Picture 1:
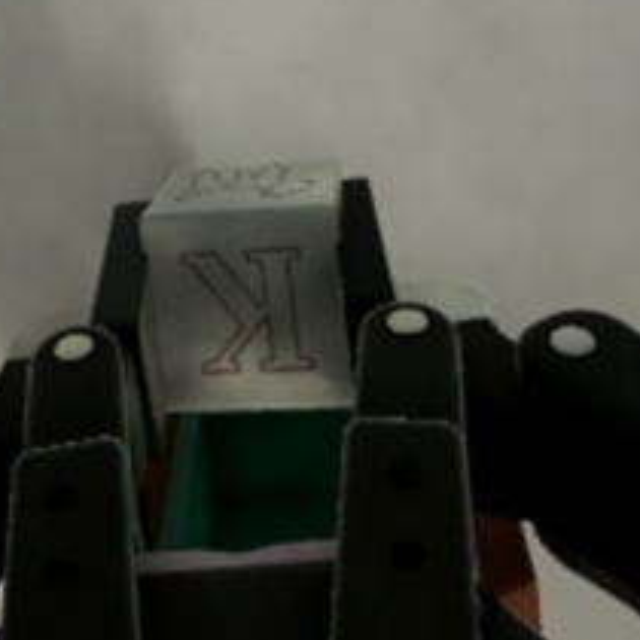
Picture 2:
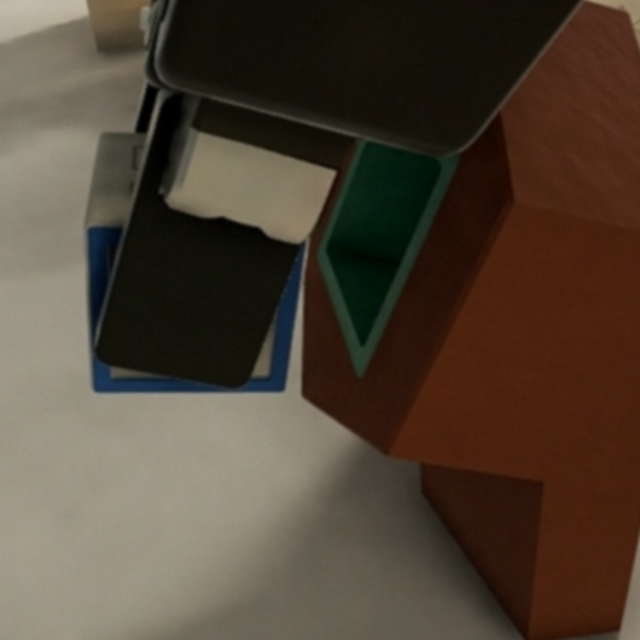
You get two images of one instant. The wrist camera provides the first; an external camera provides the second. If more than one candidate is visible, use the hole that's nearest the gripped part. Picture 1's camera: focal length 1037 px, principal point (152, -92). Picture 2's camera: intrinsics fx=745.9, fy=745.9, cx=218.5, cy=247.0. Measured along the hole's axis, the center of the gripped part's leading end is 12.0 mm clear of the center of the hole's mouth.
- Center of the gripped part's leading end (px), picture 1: (269, 367)
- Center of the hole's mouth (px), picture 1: (288, 476)
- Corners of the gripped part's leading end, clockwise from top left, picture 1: (194, 334), (363, 326), (361, 409), (161, 414)
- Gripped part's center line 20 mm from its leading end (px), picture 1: (253, 245)
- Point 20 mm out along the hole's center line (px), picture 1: (272, 362)
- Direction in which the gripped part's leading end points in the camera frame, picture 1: [0.13, 0.99, -0.02]
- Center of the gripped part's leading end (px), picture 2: (284, 260)
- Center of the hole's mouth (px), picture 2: (374, 215)
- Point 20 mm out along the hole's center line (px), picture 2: (253, 188)
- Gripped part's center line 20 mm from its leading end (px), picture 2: (159, 258)
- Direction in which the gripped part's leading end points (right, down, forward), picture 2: [1.00, 0.01, 0.09]
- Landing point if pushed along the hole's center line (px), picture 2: (354, 274)
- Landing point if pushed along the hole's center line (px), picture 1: (278, 432)

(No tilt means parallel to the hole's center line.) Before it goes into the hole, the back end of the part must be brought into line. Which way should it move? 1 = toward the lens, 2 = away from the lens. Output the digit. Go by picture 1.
1

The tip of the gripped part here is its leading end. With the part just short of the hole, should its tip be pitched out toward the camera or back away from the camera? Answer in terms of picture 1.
Back away from the camera

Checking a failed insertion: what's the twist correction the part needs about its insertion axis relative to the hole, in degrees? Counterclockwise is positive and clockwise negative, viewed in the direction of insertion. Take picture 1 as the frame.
3°

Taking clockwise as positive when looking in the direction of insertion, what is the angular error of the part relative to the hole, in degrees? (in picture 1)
3°

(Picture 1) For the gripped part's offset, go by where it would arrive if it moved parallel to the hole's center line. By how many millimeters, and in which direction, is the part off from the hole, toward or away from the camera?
10 mm away from the camera

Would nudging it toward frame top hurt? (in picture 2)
No

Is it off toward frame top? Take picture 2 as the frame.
No
